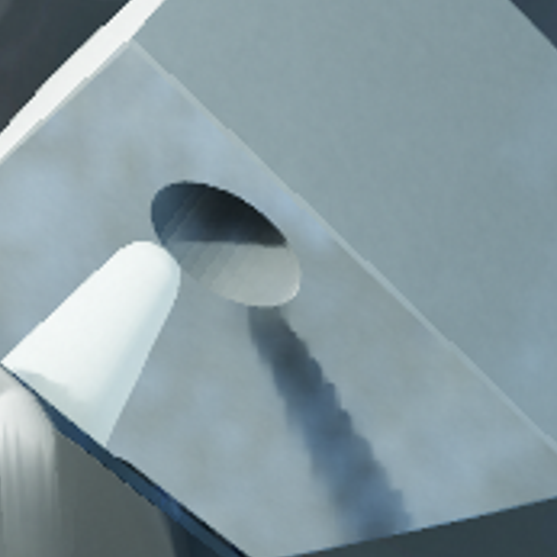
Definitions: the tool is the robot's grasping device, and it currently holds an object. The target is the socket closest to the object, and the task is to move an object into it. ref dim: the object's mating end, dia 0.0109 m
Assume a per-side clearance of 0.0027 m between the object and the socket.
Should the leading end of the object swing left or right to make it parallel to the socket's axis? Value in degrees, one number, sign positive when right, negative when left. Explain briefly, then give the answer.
Leading end at (159, 256)
10 mm back along its center line: (101, 336)
If it were straight, that would be at (100, 336)
The difference has a component of 1.1 px right
At about 11.57 px/mm, that's 1.1 / 11.57 = 0.1 mm
Its rear end leans asin(0.1 / 10) = 1° that way, so its leading end points left
Final answer: 1
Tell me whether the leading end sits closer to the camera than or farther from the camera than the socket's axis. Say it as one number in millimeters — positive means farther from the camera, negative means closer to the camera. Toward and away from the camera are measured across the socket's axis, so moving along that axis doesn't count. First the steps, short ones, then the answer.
Leading end at (159, 256), socket at (224, 246)
Gap along the axis ≈ 7.6 mm
Pushed straight in, it lands at (201, 200)
Its miss has a component of 23.3 px closer to the camera
Scale that way ≈ 5.85 px/mm
Offset = 23.3 / 5.85 = 4.0 mm
Final answer: -4.0
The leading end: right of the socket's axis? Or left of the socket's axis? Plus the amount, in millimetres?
left, 4.3 mm
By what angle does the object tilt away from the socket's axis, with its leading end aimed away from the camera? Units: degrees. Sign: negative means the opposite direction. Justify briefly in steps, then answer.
If it were straight, the object would be seen about 59° from end-on
It's seen about 59° from end-on
Its rear end leans 59 - 59 = 0°
Final answer: 0
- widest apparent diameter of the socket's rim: 171 px
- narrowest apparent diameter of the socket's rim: 93 px
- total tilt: 1°
